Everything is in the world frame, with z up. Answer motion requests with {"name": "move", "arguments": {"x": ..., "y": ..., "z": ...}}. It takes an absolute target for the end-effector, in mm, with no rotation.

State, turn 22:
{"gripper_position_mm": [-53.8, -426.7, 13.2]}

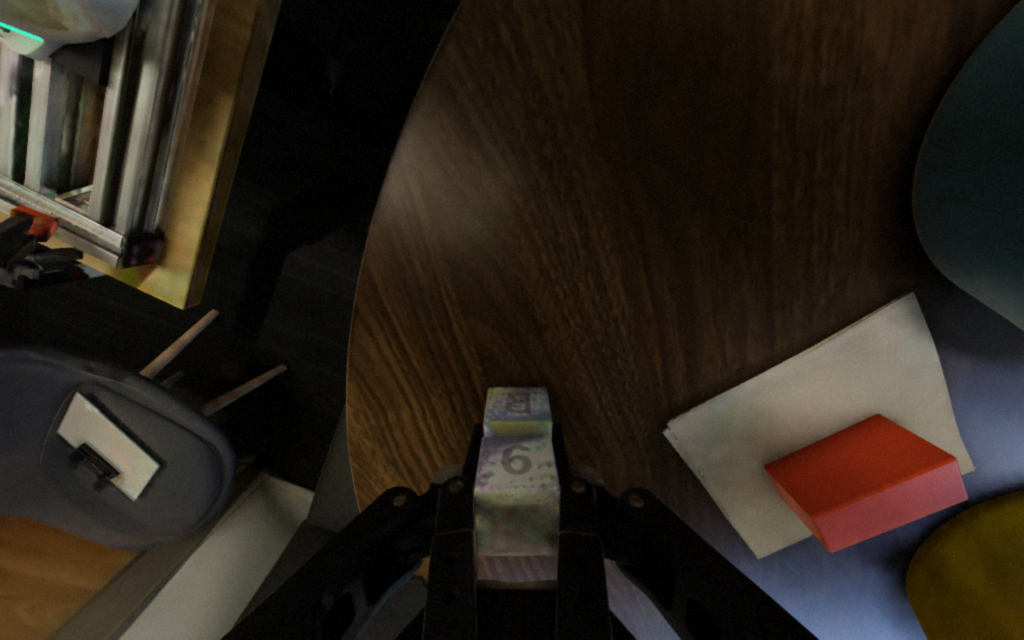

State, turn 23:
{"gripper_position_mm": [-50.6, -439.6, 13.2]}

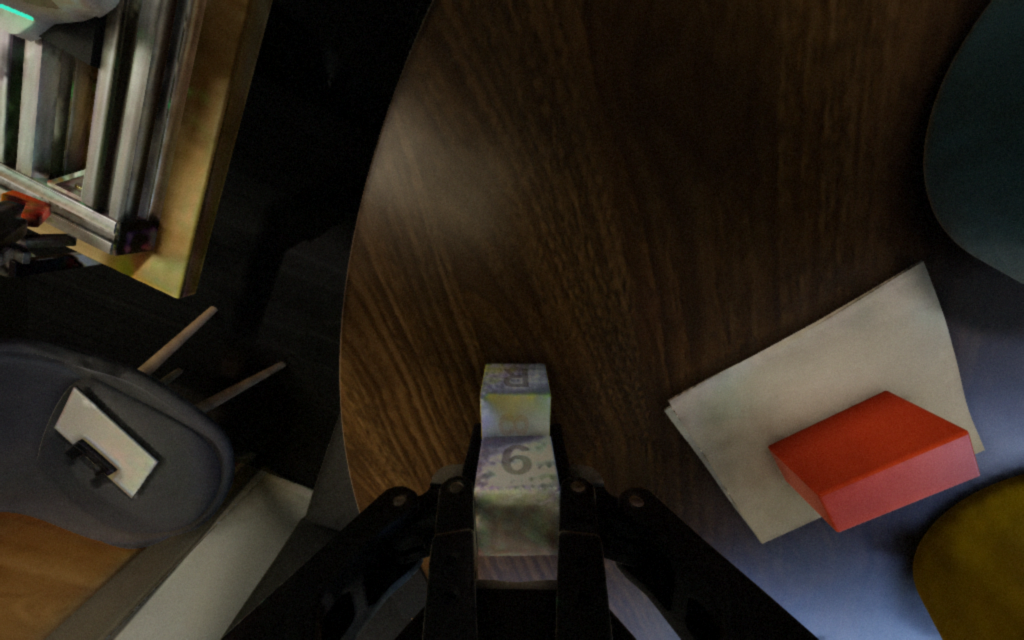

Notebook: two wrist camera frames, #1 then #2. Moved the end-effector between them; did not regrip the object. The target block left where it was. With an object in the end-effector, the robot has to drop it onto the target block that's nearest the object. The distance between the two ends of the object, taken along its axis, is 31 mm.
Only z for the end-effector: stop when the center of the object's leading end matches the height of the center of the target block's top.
{"name": "move", "arguments": {"x": -50.6, "y": -439.6, "z": 11.7}}
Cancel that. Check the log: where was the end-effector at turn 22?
[-53.8, -426.7, 13.2]
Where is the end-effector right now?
[-50.6, -439.6, 13.2]
